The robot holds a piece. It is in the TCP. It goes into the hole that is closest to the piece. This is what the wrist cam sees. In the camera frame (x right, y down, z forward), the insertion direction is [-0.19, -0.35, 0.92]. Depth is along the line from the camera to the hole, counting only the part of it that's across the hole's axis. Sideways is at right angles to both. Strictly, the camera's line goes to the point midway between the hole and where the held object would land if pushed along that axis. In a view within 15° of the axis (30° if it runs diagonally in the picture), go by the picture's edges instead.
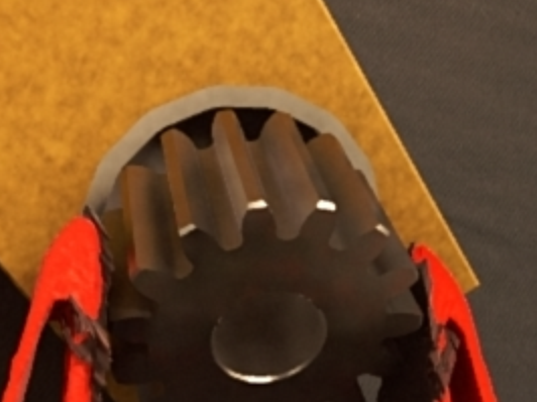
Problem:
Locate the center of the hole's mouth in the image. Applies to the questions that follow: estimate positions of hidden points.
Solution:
(234, 236)
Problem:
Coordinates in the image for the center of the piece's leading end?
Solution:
(237, 230)
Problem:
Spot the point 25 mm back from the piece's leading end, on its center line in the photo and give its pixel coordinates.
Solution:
(268, 335)
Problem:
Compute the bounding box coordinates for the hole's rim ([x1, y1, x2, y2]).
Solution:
[101, 106, 362, 354]
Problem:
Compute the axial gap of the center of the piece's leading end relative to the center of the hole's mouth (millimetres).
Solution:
6.6 mm
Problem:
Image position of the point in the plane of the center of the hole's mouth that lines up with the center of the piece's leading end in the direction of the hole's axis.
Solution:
(230, 215)
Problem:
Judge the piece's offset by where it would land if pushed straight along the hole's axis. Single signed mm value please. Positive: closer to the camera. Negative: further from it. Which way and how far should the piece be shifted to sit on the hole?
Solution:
-3.7
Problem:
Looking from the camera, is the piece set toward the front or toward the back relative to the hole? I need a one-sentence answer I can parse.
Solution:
It is set toward the front.
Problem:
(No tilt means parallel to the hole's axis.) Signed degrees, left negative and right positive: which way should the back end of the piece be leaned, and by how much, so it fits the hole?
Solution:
+7°
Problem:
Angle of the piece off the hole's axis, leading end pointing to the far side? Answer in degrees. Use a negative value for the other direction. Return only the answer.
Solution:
-11
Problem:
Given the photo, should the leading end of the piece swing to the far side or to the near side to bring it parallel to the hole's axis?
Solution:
far side
